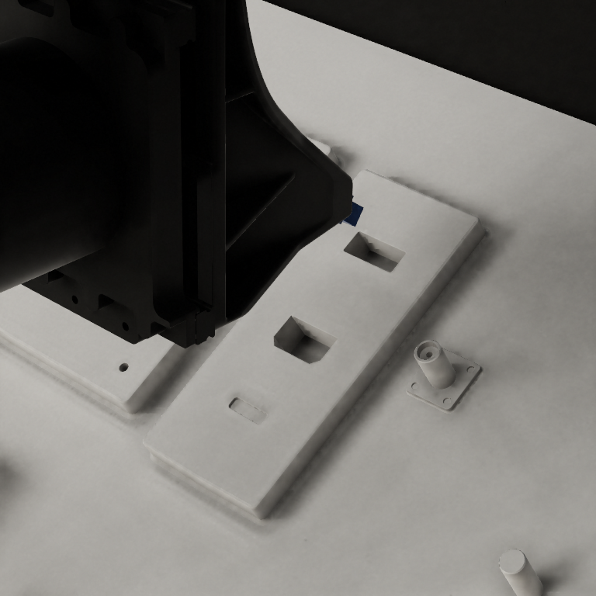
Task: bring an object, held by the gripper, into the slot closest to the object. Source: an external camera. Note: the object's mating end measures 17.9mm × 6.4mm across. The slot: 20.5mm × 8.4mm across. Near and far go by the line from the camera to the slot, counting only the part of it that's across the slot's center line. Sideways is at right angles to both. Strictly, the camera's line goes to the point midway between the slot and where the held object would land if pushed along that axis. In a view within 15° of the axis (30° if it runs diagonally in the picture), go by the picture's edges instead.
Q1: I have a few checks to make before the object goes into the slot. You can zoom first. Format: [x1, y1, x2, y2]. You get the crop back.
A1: [280, 160, 460, 340]
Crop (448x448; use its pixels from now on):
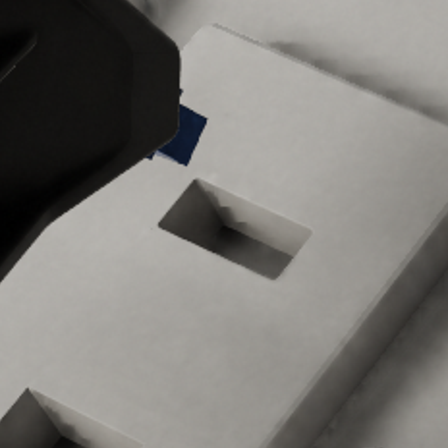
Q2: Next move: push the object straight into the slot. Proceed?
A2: No. Tilt the object's rear end 19.1° to the right and 9.9° further from the camera, pivoting on its lower end. Turn it 3.0° clockwise, as seen from its rear end. Shift the object 3.3 mm to the right and 4.4 mm further from the camera. Then guide it straight in.
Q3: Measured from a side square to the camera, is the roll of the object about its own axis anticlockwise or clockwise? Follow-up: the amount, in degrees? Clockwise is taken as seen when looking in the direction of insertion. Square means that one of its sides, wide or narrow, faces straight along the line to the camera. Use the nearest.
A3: anticlockwise, 5.8°
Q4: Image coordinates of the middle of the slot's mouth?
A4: (234, 227)
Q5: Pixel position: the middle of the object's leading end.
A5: (143, 122)
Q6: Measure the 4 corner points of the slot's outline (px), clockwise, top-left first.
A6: (194, 176), (314, 230), (275, 280), (155, 225)
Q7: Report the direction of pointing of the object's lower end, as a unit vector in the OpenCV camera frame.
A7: [0.56, 0.24, 0.79]
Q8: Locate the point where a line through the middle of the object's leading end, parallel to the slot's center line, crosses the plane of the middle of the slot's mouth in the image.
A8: (225, 263)
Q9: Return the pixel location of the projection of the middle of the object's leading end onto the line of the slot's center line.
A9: (153, 86)
